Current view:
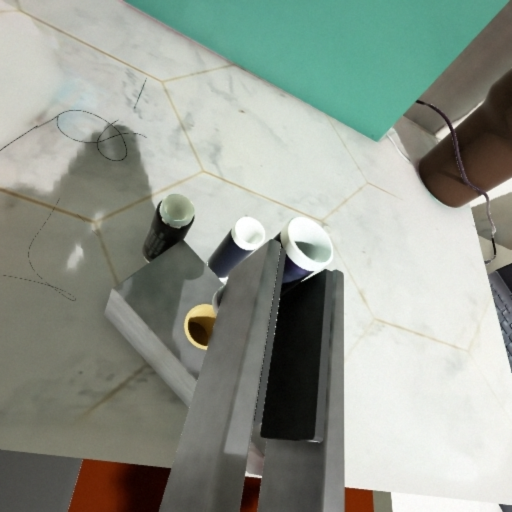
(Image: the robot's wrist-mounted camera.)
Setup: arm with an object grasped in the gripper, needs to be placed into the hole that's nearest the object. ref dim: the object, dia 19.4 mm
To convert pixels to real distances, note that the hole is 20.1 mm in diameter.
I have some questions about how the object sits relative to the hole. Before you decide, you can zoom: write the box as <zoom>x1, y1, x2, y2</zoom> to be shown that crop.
<zoom>140, 190, 360, 410</zoom>
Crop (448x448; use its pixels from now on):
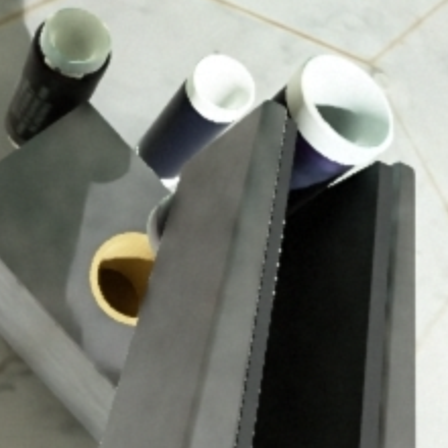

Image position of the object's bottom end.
(186, 238)

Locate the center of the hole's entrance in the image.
(136, 277)

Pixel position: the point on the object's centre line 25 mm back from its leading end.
(246, 188)

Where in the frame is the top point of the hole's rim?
(138, 239)

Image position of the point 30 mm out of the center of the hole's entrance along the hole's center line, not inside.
(180, 242)

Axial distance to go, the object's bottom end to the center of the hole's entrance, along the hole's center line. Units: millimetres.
29.9 mm

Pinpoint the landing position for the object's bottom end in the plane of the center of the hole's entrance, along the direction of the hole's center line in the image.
(141, 274)

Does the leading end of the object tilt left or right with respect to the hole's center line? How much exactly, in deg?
5° left

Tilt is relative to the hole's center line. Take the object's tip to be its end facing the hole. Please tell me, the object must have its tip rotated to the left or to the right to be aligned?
To the right.

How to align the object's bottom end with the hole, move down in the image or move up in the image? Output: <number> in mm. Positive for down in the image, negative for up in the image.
1.1

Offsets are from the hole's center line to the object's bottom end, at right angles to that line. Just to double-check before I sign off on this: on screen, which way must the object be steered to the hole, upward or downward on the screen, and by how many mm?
Downward, 1.1 mm

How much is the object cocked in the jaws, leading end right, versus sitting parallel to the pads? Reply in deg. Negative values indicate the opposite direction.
0

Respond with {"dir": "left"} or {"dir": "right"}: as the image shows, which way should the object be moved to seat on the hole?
{"dir": "left"}

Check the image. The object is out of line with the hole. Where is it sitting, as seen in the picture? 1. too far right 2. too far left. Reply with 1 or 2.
1

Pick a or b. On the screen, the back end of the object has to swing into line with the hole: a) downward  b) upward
a

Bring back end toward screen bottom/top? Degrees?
Toward screen bottom, 7°
